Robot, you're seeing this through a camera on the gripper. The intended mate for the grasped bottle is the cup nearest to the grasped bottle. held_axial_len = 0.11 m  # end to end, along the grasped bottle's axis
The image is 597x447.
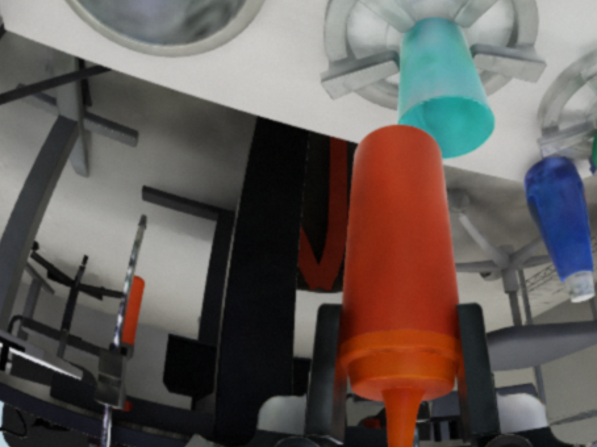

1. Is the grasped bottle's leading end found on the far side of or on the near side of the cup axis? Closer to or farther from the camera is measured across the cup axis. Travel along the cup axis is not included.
Near side
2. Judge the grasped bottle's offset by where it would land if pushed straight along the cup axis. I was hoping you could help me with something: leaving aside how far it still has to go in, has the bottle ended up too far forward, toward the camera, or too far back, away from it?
forward
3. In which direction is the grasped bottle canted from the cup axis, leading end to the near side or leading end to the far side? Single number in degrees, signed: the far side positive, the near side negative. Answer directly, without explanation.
14
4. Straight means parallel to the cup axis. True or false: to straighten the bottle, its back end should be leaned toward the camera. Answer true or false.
false
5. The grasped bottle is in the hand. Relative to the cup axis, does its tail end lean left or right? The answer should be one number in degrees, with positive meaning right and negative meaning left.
1
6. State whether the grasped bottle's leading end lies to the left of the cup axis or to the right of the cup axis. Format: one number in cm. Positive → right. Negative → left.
-2.22
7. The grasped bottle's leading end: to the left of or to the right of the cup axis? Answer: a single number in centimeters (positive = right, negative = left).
-2.22
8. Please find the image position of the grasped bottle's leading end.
(397, 158)
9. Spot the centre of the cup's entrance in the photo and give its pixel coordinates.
(446, 130)
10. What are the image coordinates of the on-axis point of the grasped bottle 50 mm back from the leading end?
(403, 258)
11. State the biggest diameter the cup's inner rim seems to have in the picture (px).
94 px
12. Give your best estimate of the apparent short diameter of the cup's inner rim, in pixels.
59 px
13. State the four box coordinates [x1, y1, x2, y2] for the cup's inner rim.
[399, 97, 492, 158]
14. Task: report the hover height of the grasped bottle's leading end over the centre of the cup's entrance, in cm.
3.04 cm
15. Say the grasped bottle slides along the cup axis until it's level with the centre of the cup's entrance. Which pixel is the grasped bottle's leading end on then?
(395, 103)
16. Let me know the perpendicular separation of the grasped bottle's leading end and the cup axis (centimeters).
3.18 cm
